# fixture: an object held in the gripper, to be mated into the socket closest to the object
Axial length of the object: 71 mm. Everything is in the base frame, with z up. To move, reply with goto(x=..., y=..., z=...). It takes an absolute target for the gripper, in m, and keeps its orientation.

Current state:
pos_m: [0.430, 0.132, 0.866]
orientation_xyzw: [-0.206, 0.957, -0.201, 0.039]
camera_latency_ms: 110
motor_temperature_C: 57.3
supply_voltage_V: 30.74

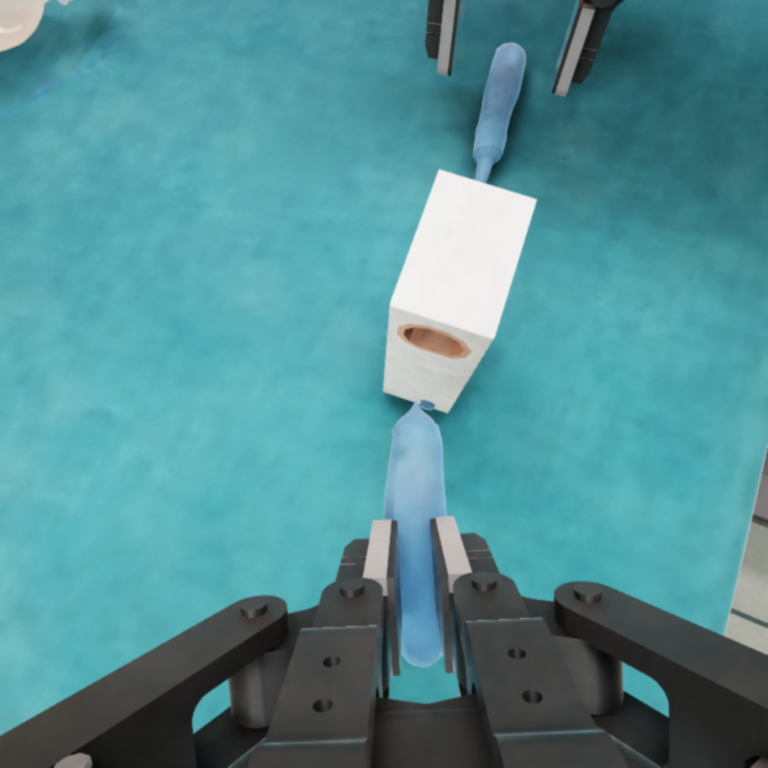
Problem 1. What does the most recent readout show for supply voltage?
30.74 V
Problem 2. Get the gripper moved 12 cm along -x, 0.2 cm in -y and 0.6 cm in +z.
goto(x=0.310, y=0.130, z=0.872)
